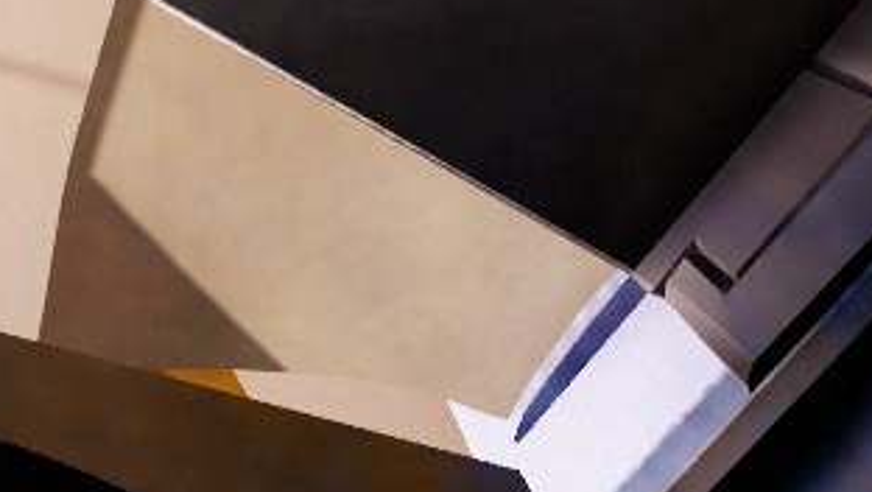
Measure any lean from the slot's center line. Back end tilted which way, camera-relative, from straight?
Toward the camera.
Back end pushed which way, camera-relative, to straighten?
Away from the camera.
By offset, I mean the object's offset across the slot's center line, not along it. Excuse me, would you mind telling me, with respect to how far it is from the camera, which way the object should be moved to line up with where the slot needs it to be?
Nearer the camera
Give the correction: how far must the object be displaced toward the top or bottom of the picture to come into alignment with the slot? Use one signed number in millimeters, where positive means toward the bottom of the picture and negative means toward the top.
+2.4 mm
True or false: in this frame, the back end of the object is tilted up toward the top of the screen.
False
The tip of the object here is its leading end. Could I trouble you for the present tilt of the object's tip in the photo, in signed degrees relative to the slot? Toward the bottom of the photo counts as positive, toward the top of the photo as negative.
-2°
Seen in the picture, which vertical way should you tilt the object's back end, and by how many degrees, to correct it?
Up, 2°
